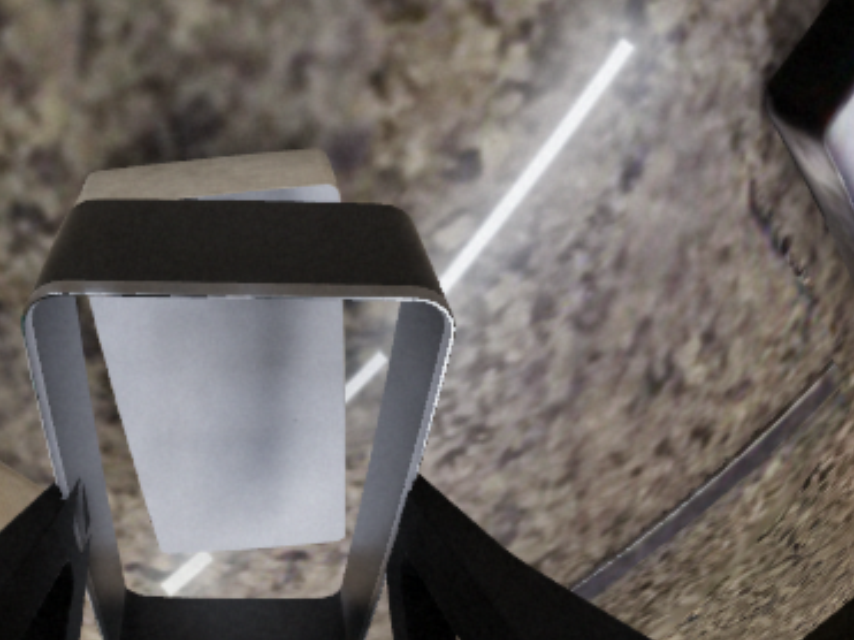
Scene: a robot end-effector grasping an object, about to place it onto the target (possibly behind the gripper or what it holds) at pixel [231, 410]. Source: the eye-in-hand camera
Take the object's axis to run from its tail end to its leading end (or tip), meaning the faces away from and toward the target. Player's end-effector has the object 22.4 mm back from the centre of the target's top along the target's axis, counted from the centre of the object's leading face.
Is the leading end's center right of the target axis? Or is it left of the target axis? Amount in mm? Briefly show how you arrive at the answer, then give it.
Leading end at (235, 455), target at (231, 410)
Gap along the axis ≈ 22.4 mm
Pushed straight on, it lands at (234, 379)
Its miss has a component of 2.8 px right
Scale that way ≈ 4.7 px/mm
Offset = 2.8 / 4.7 = 0.6 mm
Answer: 0.6 mm right
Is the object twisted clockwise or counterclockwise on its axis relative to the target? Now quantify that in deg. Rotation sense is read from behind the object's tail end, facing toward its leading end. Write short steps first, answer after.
Across its leading end, its midline runs from (95, 451) to (374, 455)
Matched to the target, that would run from (98, 462) to (376, 444)
So it's rolled about 7° clockwise
Answer: 7 degrees clockwise
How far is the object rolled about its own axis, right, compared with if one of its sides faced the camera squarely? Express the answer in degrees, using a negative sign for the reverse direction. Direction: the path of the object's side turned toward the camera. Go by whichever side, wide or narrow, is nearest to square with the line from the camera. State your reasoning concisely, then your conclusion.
Across its leading end, its midline runs from (95, 451) to (374, 455)
Square to the camera, that would run from (95, 452) to (374, 455)
So it's rolled about 0°
Answer: 0
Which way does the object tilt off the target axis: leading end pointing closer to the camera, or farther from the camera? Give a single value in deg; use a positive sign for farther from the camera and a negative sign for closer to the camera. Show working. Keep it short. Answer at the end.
Leading end at (235, 455)
20 mm back along its center line: (234, 544)
If it were straight, that would be at (236, 541)
The difference has a component of 2.3 px farther from the camera
At about 3.6 px/mm, that's 2.3 / 3.6 = 0.6 mm
Its tail end leans asin(0.6 / 20) = 2° that way, so its leading end points closer to the camera
Answer: -2
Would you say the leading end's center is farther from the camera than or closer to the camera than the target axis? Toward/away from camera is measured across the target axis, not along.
closer
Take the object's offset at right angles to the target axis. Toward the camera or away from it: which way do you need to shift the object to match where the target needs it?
Away
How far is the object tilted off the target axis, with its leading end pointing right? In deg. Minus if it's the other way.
1
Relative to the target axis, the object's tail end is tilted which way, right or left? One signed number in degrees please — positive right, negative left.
-1
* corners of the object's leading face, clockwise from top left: (57, 198), (421, 204), (341, 598), (124, 595)
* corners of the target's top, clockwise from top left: (64, 208), (343, 180), (346, 541), (159, 555)
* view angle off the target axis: 42 degrees
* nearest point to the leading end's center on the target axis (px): (232, 487)
